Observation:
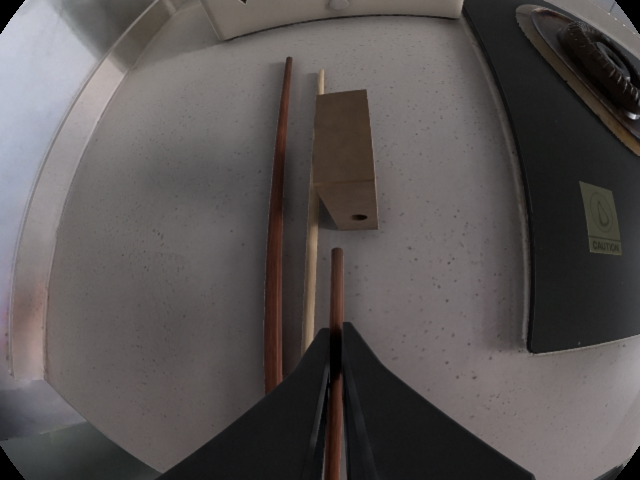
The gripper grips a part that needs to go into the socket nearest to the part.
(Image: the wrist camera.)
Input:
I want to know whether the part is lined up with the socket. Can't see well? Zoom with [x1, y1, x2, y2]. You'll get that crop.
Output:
[270, 190, 420, 340]
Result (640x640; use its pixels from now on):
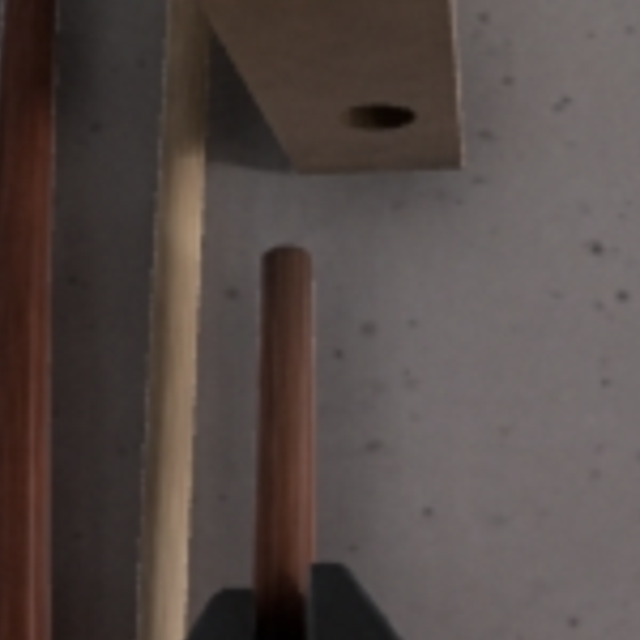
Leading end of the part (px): x=286, y=249
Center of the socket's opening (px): x=377, y=117
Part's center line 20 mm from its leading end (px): x=284, y=475
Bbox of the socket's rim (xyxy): [337, 104, 416, 130]
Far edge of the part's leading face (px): x=287, y=255
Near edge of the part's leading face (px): x=285, y=243
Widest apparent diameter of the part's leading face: 54 px
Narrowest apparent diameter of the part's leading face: 12 px
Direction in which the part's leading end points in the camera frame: [0.02, -0.97, 0.26]
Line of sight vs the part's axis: 77°
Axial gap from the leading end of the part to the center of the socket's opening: 12.5 mm
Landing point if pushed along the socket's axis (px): x=286, y=116
